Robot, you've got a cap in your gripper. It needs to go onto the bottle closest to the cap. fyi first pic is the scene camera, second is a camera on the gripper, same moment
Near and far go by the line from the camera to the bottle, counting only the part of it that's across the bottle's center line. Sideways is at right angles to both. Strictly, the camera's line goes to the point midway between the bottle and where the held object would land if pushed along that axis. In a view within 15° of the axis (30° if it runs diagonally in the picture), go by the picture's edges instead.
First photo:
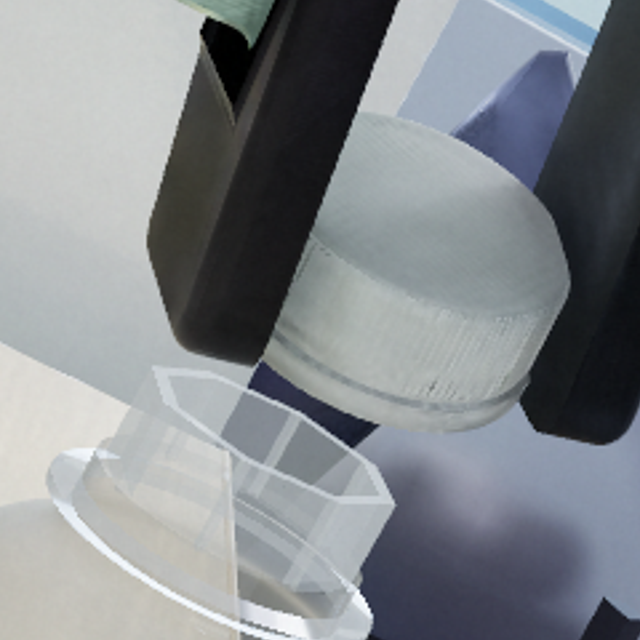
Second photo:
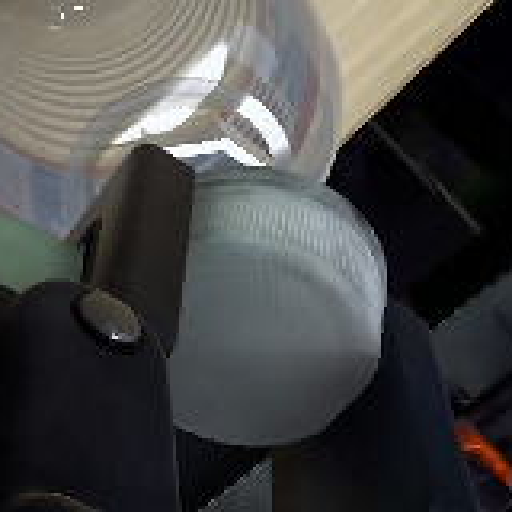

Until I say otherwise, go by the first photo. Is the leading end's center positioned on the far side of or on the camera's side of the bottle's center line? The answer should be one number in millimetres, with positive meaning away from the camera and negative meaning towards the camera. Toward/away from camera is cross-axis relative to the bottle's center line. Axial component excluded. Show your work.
The first photo: leading end at (370, 318), bottle at (273, 435)
The second photo: leading end at (255, 274), bottle at (197, 228)
Let g be the gap along the axis, d the offset away from the first photo's camera, and s the offset to the right in the first photo
s ≈ 2.3 mm
In the first photo it looks 12.7 mm out along the axis: 0.97 g + 0.25 d = 12.7
In the second photo it looks 3.9 mm across the axis (right is positive): 0.98 d + 0.2 s = 3.9
Solving: g = 12.2 mm, d = 3.5 mm
Answer: 3.5
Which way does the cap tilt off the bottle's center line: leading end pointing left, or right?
right
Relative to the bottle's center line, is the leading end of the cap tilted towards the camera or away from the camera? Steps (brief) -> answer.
If it were straight, the cap would be seen about 79° from end-on
It's seen about 57° from end-on
Its back end leans 79 - 57 = 22° towards the camera, so its leading end points away from the camera
Answer: away
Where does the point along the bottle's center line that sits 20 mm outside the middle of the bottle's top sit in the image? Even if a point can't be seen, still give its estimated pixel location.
(386, 232)
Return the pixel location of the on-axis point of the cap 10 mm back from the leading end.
(416, 229)
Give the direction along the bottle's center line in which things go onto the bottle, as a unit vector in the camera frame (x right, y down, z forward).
[-0.49, 0.85, 0.16]
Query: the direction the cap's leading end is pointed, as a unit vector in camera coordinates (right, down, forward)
[-0.43, 0.73, 0.52]
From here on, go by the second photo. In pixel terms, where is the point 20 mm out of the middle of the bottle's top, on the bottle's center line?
(234, 312)
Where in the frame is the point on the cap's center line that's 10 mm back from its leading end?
(245, 335)
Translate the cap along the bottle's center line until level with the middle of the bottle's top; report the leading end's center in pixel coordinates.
(232, 226)
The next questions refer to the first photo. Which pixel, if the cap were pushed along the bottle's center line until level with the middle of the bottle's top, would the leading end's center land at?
(302, 439)
